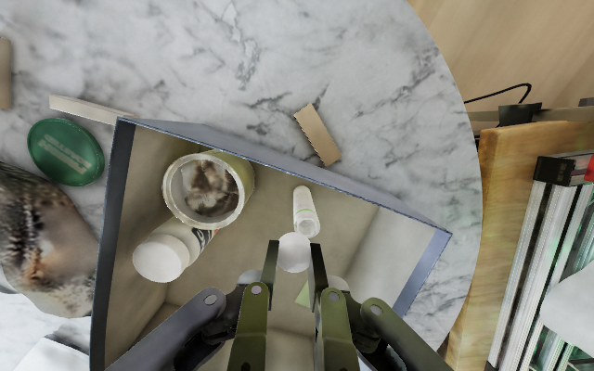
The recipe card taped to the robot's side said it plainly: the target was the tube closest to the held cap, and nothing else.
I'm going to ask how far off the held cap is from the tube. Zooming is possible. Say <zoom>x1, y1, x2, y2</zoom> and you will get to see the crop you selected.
<zoom>240, 190, 340, 290</zoom>
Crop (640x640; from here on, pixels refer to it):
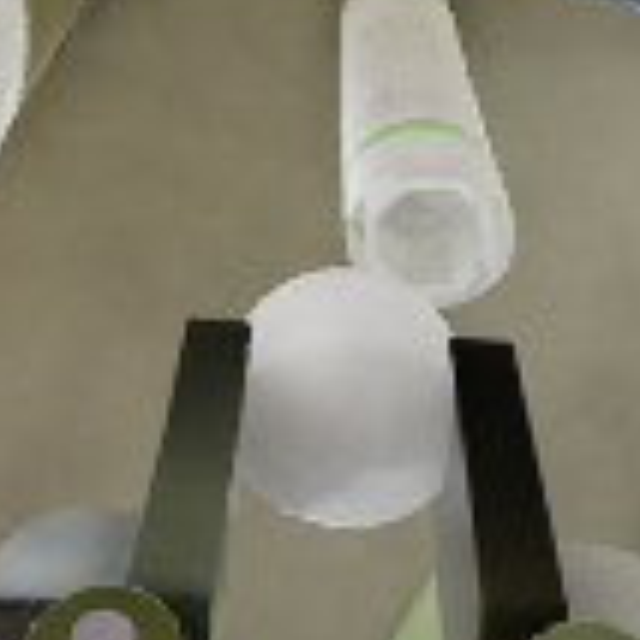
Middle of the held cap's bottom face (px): (345, 359)
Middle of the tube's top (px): (430, 238)
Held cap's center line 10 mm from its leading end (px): (347, 415)
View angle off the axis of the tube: 30°
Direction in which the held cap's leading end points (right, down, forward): [-0.03, -0.27, 0.96]
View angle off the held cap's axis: 34°
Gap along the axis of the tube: 32.2 mm
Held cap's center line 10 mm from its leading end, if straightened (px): (345, 416)
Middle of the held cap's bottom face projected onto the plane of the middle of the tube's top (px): (345, 221)
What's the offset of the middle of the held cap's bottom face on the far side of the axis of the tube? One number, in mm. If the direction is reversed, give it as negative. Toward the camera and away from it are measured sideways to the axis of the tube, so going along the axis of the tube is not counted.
-3.5
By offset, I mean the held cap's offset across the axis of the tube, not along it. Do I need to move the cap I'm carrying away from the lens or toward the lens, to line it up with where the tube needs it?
I need to move it away from the lens.
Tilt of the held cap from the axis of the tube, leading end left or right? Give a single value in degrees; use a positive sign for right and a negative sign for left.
-1
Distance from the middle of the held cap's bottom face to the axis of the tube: 12.3 mm
